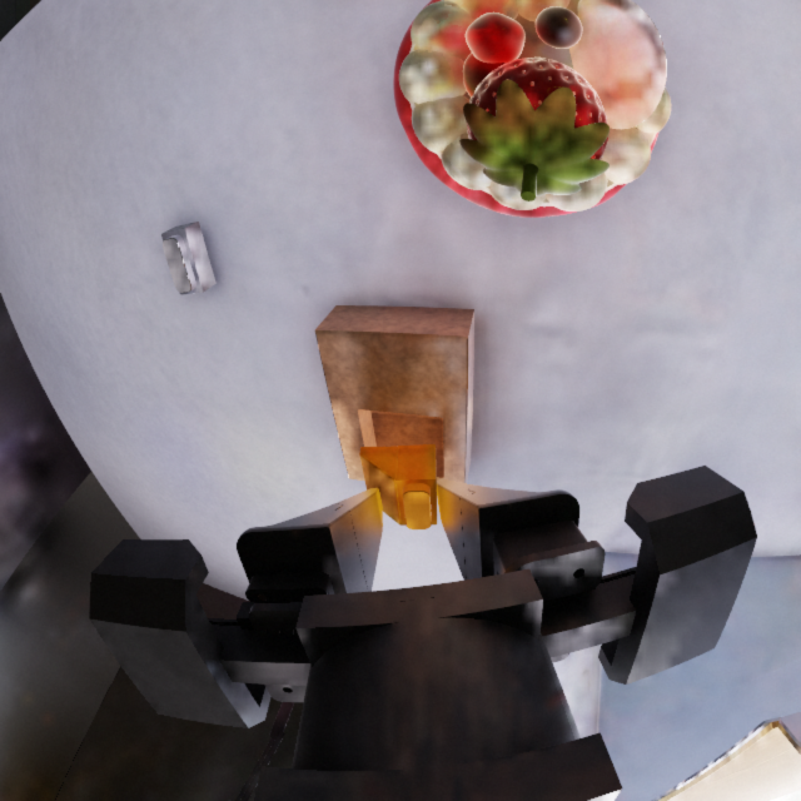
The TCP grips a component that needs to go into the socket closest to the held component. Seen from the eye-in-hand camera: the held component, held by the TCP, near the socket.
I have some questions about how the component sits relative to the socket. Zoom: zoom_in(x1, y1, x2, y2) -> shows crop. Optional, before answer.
zoom_in(320, 390, 480, 550)
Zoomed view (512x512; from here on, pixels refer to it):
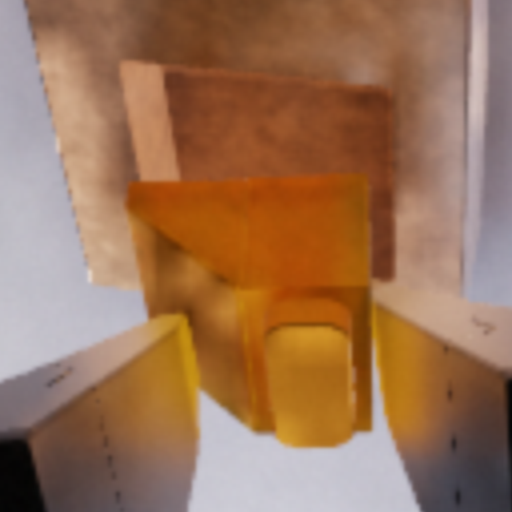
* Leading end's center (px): x=256, y=257
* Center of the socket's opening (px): x=262, y=177
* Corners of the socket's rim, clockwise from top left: x=117, y=60, x=391, y=85, x=395, y=283, x=154, y=253
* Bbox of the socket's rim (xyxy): [117, 60, 395, 283]
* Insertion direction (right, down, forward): [0.24, -0.60, 0.76]
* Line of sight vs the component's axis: 48 degrees
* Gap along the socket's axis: 3.8 mm
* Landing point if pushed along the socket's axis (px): x=262, y=238
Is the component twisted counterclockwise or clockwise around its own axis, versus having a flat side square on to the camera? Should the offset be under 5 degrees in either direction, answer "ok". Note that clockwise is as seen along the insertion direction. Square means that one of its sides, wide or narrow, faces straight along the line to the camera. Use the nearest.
Counterclockwise
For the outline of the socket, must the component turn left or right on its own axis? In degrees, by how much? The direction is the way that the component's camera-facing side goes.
Left, 1 degree
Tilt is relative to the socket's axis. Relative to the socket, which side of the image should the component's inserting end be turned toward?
Right
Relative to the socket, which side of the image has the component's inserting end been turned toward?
Left
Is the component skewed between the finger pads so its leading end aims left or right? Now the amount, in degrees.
Right, 6 degrees
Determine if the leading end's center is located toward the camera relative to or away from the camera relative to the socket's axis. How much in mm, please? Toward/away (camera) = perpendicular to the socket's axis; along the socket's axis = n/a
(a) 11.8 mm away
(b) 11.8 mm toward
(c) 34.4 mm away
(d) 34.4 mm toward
a
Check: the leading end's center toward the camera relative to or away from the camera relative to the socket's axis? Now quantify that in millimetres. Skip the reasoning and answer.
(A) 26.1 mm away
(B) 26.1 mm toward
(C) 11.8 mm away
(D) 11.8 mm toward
C
